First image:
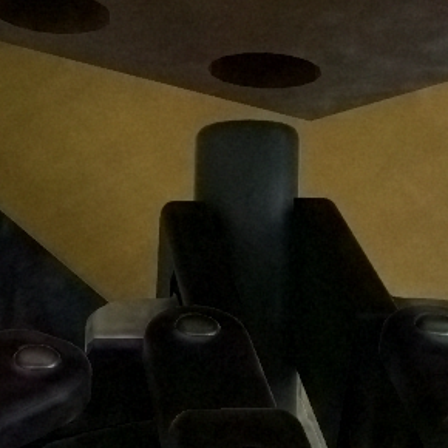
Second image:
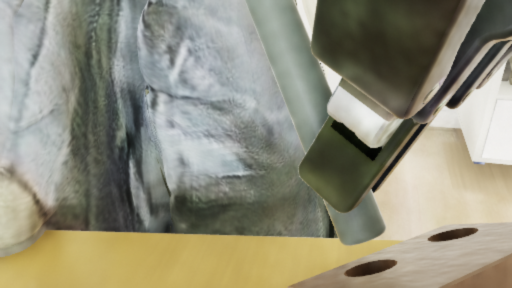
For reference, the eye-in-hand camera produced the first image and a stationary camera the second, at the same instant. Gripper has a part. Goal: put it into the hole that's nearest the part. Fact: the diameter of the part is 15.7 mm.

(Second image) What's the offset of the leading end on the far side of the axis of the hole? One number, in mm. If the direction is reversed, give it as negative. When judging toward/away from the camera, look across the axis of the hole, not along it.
1.7
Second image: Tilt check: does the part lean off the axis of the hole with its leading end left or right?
Right
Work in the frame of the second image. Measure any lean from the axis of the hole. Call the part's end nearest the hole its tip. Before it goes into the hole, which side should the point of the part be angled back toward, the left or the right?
It should be angled back toward the left.
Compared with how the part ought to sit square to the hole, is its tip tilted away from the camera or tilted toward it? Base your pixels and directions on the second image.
Away from the camera
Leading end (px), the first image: (247, 127)
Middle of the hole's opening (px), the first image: (264, 71)
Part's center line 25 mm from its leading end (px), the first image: (245, 290)
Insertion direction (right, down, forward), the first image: [0.10, -0.98, 0.16]
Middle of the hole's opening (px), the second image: (370, 267)
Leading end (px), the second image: (364, 238)
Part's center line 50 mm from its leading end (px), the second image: (308, 98)
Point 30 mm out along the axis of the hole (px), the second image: (343, 178)
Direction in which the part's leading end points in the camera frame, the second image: [0.36, 0.93, -0.10]
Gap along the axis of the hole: 9.2 mm
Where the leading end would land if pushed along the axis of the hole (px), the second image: (373, 266)
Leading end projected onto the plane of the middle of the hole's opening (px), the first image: (251, 70)
